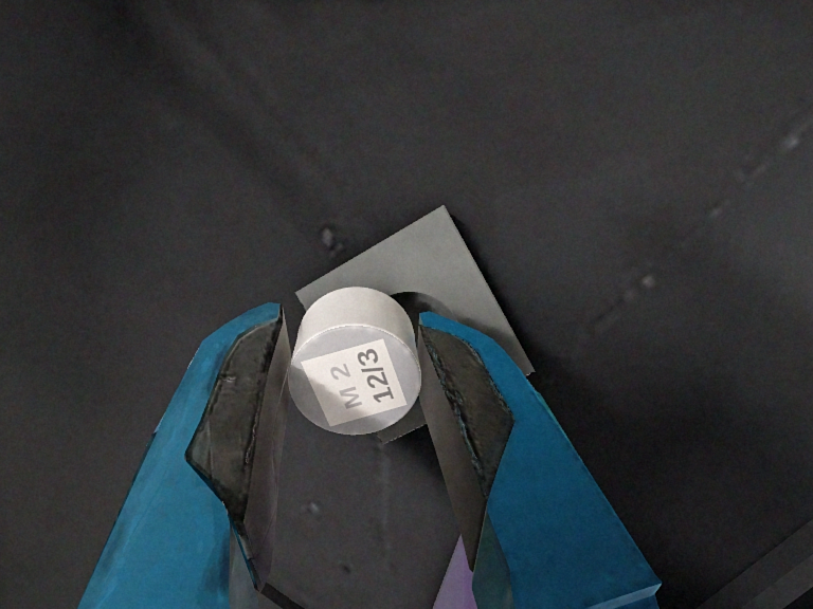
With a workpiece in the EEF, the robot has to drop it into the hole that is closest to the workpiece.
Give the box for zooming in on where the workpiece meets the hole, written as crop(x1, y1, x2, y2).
crop(250, 220, 520, 490)
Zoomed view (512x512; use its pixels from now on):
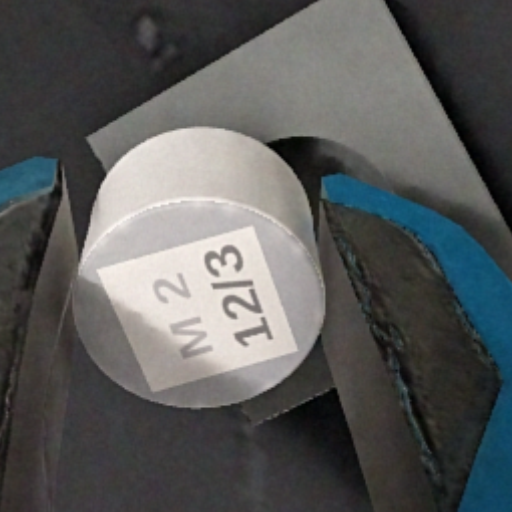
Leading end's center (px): x=203, y=228
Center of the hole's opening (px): x=302, y=238
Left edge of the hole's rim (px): x=202, y=235
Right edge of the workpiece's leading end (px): x=311, y=219
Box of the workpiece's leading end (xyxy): [92, 127, 310, 319]
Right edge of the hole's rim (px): x=407, y=241
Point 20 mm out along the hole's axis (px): x=289, y=263
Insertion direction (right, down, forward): [0.14, -0.13, 0.98]
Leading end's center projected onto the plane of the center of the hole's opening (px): x=226, y=209
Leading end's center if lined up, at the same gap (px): x=289, y=262
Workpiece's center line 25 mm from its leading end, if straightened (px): x=161, y=263

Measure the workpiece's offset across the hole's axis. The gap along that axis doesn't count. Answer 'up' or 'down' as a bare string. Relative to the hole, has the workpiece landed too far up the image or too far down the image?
up

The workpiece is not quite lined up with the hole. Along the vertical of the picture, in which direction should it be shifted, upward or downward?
Downward

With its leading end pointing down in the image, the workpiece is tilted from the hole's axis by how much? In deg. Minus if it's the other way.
-16

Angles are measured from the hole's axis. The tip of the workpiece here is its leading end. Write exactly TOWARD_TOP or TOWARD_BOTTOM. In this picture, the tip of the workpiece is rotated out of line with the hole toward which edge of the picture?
TOWARD_TOP

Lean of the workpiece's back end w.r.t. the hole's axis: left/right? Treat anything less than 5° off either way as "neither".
Right
